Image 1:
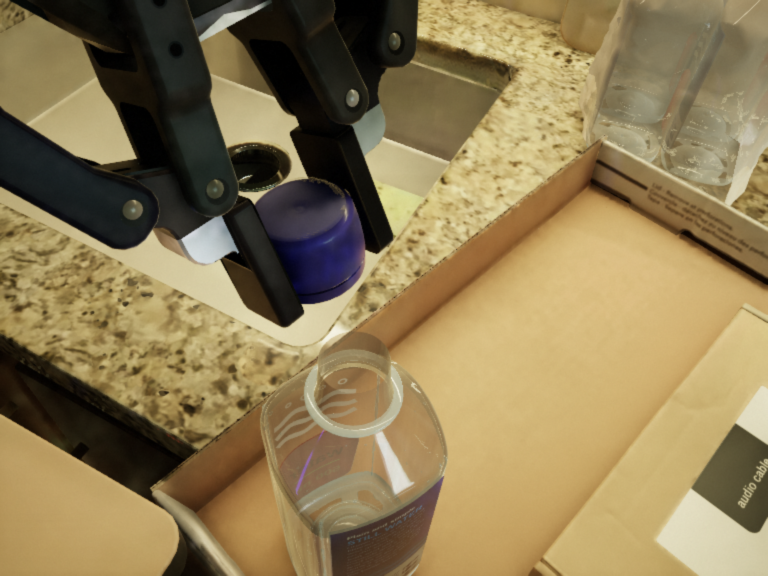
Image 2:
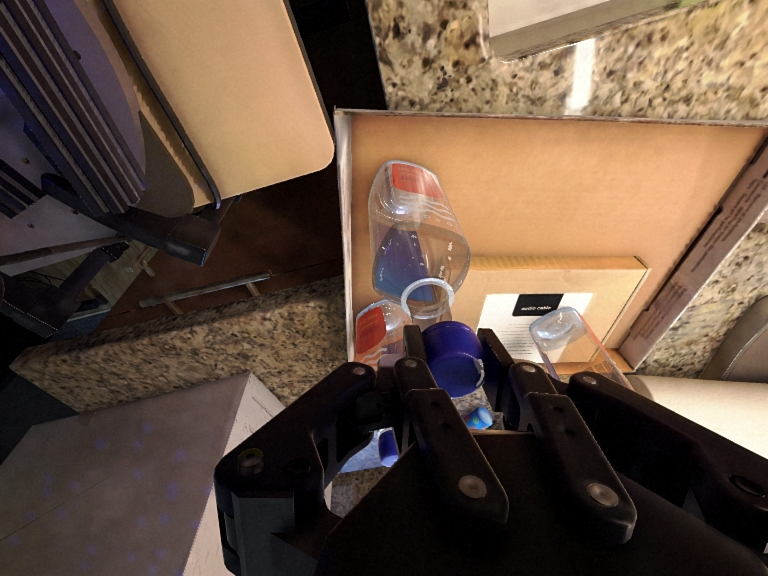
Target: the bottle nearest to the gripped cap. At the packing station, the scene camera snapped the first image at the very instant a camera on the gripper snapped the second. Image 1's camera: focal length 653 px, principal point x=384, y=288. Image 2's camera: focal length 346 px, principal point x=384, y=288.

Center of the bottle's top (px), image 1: x=354, y=361
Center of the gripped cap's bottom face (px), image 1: x=314, y=266
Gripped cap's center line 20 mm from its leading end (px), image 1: x=300, y=213
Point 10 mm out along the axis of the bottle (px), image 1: x=354, y=343
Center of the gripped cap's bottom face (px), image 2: x=446, y=344
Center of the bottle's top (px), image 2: x=432, y=321
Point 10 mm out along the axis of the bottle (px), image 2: x=435, y=333
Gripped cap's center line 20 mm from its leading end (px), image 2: x=453, y=375
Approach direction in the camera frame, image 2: [-0.06, -0.64, 0.77]
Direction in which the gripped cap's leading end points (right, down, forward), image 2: [0.00, -0.52, 0.85]
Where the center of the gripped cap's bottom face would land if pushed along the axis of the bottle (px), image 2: x=435, y=300
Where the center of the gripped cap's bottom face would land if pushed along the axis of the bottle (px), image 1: x=318, y=331
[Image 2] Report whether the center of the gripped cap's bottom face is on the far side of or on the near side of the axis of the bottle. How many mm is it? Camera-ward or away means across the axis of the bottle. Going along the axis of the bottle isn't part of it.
Near side, 15.6 mm
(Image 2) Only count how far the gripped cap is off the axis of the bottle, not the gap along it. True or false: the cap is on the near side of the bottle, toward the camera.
True
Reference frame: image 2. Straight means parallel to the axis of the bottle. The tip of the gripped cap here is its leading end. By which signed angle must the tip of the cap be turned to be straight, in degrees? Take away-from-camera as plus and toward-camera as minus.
-9.0°
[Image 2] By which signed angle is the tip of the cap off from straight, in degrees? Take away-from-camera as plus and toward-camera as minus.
+9.0°
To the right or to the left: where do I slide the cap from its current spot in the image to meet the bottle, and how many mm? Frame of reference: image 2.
To the left, 4.3 mm
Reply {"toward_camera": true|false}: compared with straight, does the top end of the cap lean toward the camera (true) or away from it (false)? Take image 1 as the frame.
{"toward_camera": false}
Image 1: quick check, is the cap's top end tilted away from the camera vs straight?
yes
